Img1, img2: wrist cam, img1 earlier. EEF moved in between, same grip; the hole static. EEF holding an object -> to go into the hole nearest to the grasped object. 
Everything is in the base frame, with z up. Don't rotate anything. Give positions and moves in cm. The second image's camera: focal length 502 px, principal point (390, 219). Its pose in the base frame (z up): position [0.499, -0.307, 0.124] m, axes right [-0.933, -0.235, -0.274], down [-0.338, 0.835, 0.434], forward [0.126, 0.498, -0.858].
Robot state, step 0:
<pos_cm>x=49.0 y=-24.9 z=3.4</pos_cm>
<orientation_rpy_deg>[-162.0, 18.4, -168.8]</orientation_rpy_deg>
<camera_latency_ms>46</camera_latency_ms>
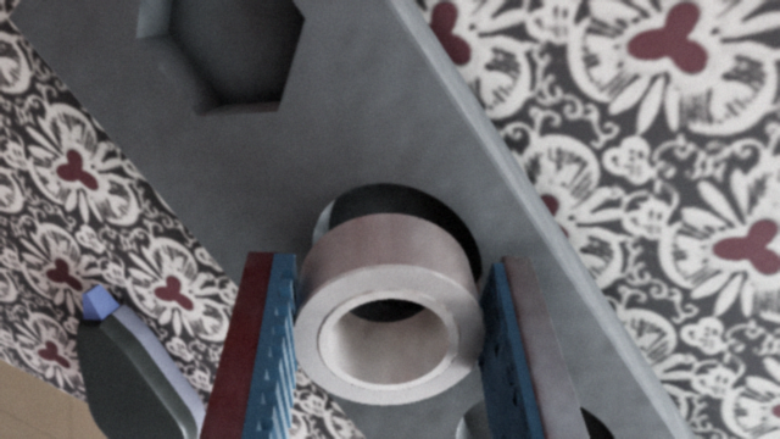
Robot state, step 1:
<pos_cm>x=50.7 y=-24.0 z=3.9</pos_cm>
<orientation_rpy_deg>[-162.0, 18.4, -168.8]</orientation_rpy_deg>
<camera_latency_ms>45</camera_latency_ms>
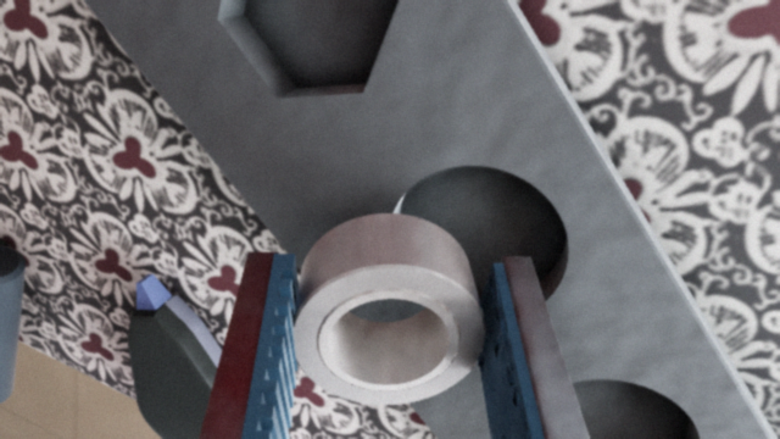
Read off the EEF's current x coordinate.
50.7
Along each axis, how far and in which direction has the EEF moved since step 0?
x=1.7 y=0.9 z=0.5
